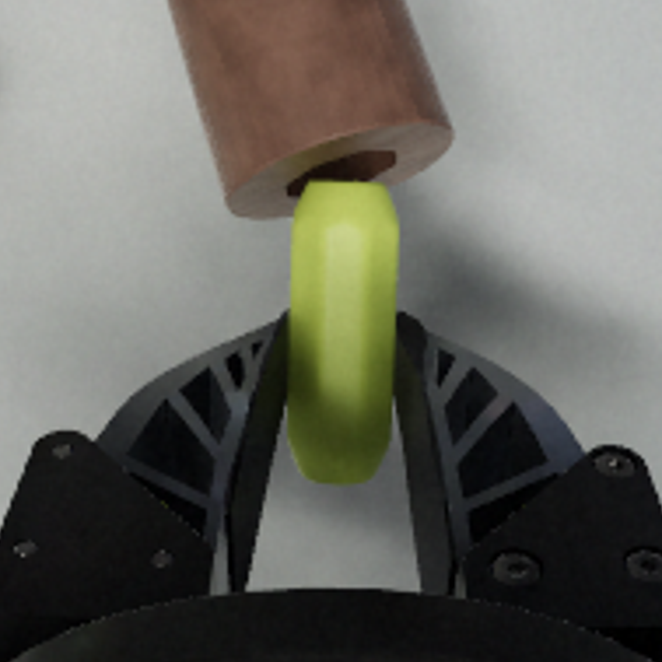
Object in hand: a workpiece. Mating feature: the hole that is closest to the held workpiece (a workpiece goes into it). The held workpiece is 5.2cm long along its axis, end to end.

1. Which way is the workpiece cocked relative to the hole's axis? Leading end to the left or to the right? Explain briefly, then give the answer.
Leading end at (346, 181)
50 mm back along its center line: (338, 464)
If it were straight, that would be at (437, 462)
The difference has a component of 98.7 px to the left
At about 5.84 px/mm, that's 98.7 / 5.84 = 16.9 mm
Its rear end leans asin(16.9 / 50) = 20° that way, so its leading end points to the right
Answer: right
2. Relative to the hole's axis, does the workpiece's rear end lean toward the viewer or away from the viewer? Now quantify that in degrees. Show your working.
If it were straight, the workpiece would be seen about 75° from end-on
It's seen about 90° from end-on
Its rear end leans 90 - 75 = 15° away from the viewer, so its leading end points toward the viewer
Answer: away, 15°
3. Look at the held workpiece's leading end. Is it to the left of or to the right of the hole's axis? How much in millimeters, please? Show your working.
Leading end at (346, 181), hole at (341, 174)
Gap along the axis ≈ 2.7 mm
Pushed straight in, it lands at (342, 167)
Its miss has a component of 2.7 px to the right
Scale that way ≈ 5.74 px/mm
Offset = 2.7 / 5.74 = 0.5 mm
Answer: right, 0.5 mm
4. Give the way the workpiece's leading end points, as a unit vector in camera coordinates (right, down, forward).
[0.03, -0.99, -0.11]
